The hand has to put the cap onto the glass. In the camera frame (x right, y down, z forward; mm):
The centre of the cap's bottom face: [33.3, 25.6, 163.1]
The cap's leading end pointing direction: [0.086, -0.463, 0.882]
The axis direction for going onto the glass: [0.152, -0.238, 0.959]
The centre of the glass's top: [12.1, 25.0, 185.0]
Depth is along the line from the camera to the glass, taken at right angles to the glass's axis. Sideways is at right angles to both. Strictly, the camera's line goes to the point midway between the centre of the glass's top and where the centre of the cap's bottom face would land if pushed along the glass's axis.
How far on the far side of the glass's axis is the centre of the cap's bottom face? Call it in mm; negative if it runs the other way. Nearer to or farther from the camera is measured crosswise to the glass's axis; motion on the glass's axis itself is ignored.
-6

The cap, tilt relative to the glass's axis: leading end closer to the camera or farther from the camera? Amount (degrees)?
14° closer

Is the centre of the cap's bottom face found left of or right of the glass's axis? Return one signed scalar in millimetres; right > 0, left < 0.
24

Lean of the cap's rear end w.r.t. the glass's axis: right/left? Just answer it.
right
